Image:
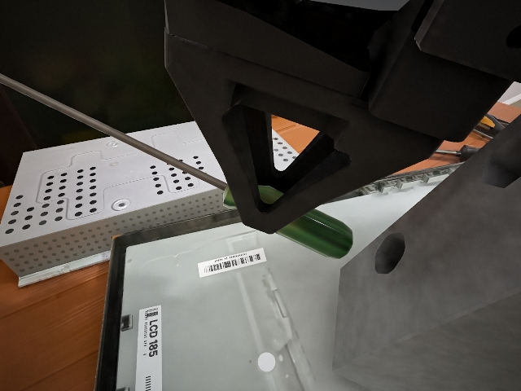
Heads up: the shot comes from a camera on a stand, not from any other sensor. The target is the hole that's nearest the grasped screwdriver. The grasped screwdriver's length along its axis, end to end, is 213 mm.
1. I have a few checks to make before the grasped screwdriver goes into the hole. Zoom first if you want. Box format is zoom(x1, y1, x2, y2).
zoom(250, 220, 410, 380)
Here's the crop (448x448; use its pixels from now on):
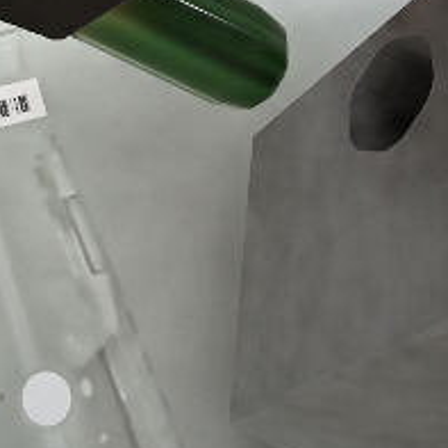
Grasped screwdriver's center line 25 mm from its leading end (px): (141, 9)
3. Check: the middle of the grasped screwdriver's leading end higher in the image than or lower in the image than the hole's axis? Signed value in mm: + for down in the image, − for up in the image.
5.7
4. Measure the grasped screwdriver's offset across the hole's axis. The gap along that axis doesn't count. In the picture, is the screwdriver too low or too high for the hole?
It's too low in the picture.
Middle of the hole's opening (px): (388, 92)
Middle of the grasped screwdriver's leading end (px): (276, 75)
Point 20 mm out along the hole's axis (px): (282, 39)
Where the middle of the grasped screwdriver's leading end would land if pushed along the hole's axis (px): (369, 122)
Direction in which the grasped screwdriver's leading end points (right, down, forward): [0.90, 0.43, 0.02]
